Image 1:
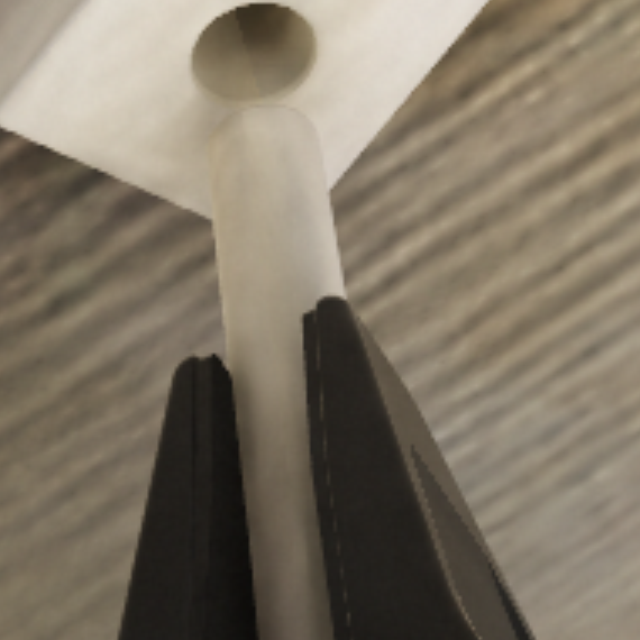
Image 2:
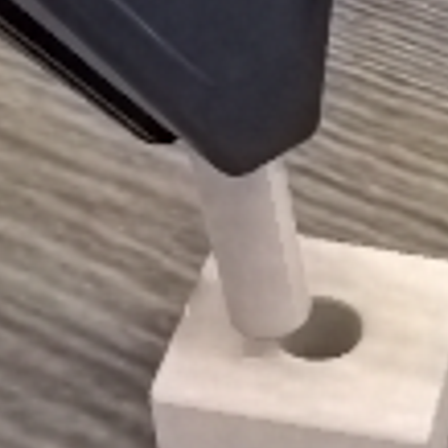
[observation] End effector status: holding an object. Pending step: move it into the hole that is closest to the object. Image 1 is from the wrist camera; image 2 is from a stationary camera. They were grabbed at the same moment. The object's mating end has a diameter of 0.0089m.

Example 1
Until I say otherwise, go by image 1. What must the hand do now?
Tilt the object's back end 6° right and 5° closer to the camera, pivoting on its leading end. Shift the object 0.1 cm right and 0.5 cm closer to the camera. Then slide it straight in.
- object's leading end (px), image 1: x=261, y=141
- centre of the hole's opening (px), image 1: x=254, y=58
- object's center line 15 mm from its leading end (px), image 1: x=285, y=297
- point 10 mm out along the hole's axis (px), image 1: x=280, y=143
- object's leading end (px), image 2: x=270, y=314
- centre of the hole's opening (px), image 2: x=317, y=325
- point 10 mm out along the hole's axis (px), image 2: x=315, y=255
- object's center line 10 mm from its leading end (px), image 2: x=254, y=240
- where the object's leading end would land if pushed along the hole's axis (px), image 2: x=272, y=338
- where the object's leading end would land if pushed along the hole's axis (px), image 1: x=253, y=112

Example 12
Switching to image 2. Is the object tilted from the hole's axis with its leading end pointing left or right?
right

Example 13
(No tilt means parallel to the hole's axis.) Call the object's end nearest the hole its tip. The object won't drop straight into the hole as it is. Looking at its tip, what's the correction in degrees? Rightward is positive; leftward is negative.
-7°
